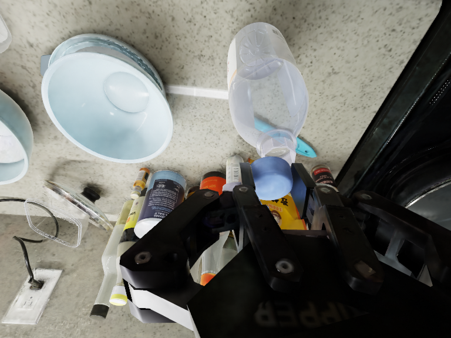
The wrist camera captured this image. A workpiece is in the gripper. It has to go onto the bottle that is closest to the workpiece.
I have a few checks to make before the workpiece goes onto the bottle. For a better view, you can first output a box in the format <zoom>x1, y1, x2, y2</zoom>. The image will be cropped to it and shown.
<zoom>210, 110, 310, 210</zoom>
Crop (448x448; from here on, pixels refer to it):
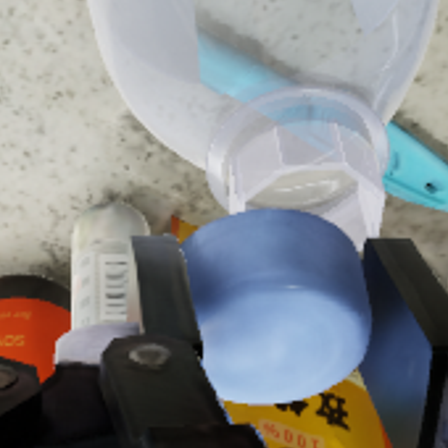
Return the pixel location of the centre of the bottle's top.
(308, 220)
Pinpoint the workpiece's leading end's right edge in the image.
(360, 260)
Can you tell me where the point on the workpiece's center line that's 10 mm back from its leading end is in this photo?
(268, 324)
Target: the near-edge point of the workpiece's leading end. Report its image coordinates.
(246, 209)
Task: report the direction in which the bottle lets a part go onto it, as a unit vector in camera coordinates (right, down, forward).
[0.02, -0.70, 0.72]
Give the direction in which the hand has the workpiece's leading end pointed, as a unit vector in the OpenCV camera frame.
[0.01, -0.72, 0.70]
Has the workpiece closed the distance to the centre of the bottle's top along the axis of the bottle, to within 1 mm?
no
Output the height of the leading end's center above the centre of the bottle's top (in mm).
13.6 mm
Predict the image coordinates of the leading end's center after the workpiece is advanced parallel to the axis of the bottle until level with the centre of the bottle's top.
(252, 222)
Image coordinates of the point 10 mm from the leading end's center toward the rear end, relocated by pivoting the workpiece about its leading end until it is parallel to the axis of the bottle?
(267, 322)
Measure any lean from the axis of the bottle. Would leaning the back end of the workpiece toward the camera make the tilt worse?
No
